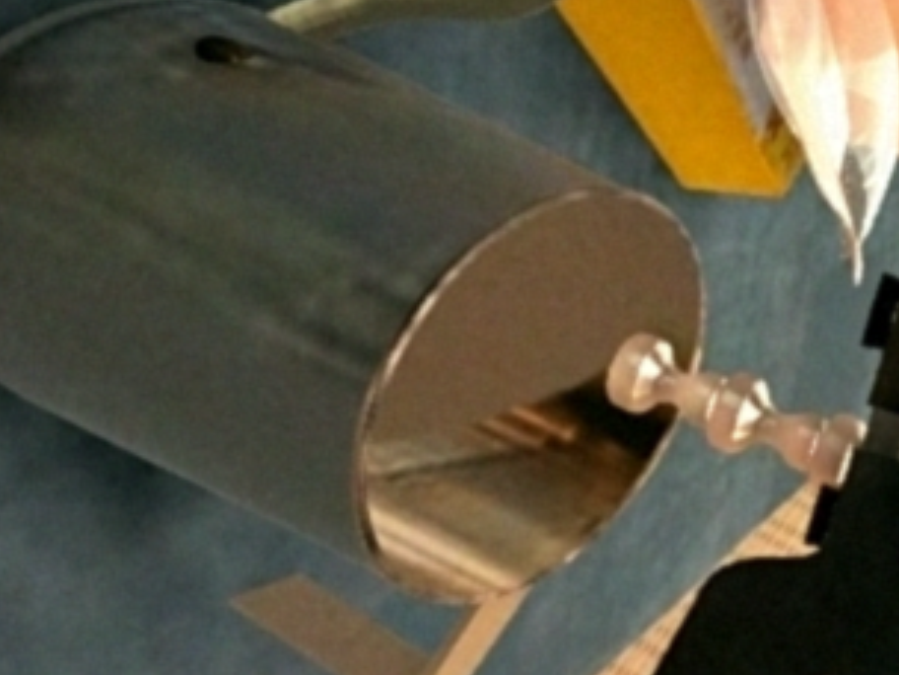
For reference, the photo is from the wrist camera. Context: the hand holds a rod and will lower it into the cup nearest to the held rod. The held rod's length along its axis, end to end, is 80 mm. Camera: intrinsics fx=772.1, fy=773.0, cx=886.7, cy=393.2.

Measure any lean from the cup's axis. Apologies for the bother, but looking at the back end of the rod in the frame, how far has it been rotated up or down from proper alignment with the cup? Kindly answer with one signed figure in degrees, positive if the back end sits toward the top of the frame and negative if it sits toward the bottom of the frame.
+3°

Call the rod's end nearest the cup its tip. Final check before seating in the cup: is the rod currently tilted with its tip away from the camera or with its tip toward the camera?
It is tilted with its tip 6° toward the camera.

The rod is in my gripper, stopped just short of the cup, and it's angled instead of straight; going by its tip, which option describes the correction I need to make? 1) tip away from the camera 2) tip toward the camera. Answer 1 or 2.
1

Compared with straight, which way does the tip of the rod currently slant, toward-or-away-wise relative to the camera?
Toward the camera

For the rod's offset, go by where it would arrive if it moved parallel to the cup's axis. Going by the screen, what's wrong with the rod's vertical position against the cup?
It's high
